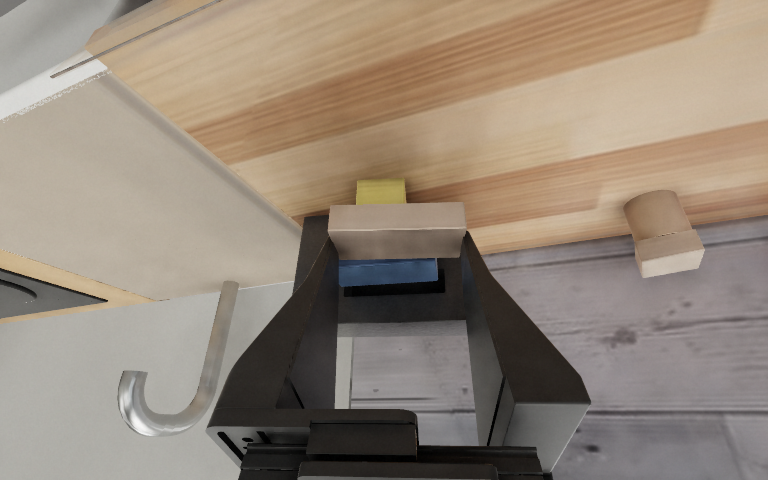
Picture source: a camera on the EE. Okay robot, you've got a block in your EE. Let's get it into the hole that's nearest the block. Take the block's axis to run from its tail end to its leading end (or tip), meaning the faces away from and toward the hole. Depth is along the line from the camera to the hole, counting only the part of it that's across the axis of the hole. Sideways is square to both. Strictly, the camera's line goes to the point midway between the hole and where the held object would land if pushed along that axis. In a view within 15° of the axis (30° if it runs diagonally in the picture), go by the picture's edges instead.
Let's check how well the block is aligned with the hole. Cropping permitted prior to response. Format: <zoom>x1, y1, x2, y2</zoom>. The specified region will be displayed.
<zoom>260, 120, 520, 380</zoom>
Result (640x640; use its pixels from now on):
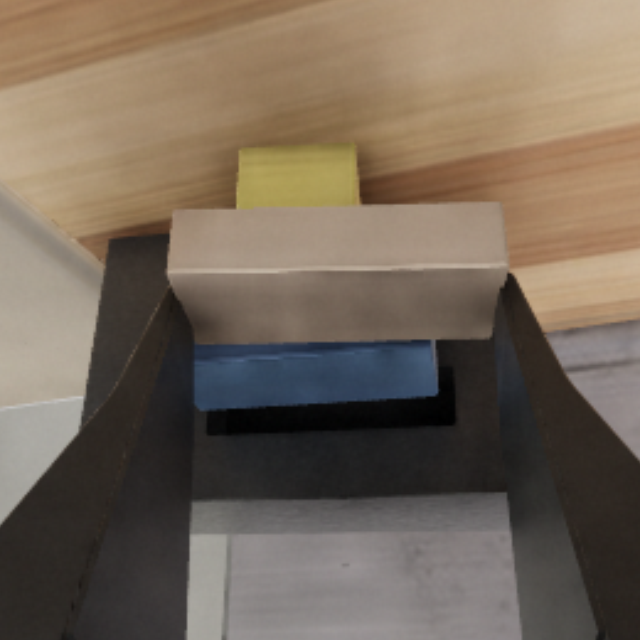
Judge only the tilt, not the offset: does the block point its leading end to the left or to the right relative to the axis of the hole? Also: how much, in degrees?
Left, 7°
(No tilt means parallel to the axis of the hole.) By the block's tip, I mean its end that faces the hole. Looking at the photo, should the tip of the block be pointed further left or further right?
It should be pointed further right.
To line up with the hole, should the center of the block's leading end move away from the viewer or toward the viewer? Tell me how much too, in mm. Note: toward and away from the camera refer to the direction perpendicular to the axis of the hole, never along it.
0 mm
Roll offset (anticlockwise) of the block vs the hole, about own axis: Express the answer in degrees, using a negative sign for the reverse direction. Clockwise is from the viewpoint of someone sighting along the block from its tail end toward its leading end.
1
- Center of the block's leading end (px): (341, 312)
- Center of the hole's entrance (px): (327, 400)
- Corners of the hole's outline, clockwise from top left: (210, 377), (453, 365), (456, 426), (205, 435)
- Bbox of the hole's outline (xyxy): [205, 365, 456, 435]
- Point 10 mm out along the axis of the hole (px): (320, 385)
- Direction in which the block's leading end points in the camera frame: [0.07, 0.49, 0.87]
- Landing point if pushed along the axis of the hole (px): (367, 382)
